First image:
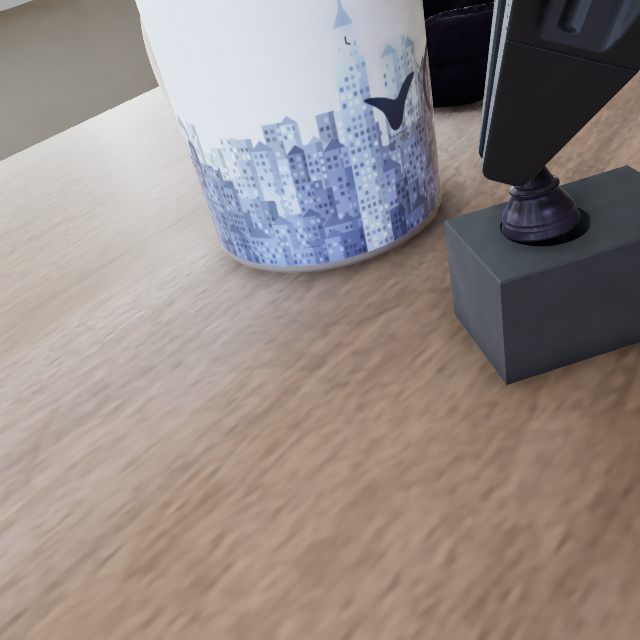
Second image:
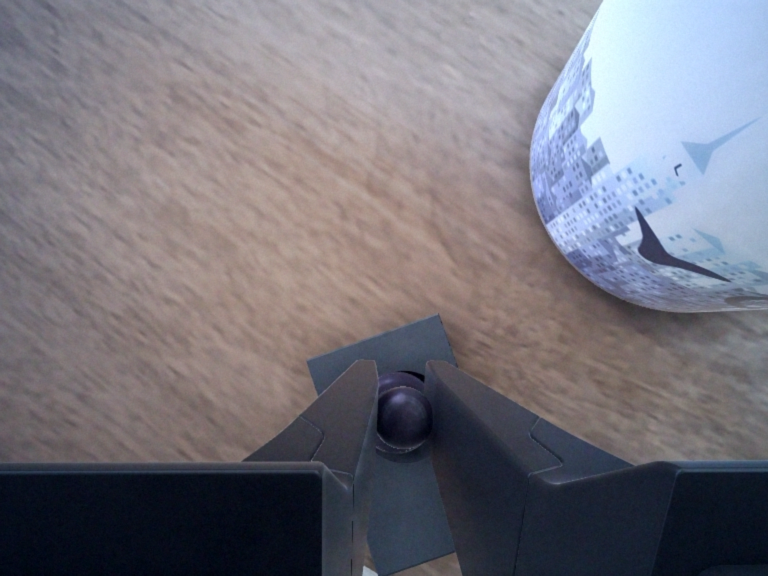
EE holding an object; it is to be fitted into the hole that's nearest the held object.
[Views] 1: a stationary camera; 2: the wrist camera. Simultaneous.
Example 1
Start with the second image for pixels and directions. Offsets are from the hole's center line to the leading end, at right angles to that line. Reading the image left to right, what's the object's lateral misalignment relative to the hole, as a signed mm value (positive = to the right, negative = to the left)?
-2 mm
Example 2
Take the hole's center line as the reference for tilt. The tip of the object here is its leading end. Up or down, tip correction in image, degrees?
Up 7°
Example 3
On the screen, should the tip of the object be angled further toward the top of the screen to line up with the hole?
Yes
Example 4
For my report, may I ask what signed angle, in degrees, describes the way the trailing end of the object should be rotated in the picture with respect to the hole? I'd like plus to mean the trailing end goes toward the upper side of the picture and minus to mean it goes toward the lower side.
-7°
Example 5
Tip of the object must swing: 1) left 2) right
2
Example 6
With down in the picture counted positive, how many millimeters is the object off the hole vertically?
-1 mm
